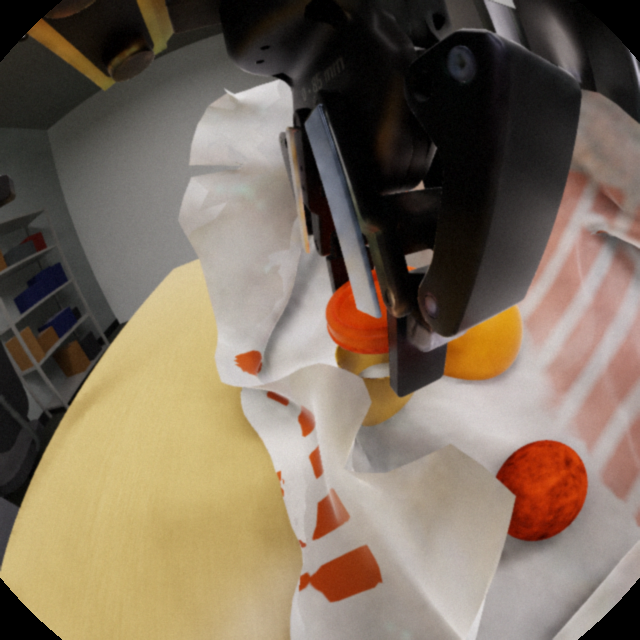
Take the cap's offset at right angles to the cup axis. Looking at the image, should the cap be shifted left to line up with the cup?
Yes

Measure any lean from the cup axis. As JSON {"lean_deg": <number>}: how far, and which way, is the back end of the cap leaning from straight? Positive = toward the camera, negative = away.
{"lean_deg": 5}

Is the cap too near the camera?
Yes

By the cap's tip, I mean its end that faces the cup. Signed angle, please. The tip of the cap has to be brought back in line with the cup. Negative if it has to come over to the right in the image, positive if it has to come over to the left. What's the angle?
6°

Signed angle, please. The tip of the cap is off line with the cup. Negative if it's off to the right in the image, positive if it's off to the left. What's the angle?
-6°
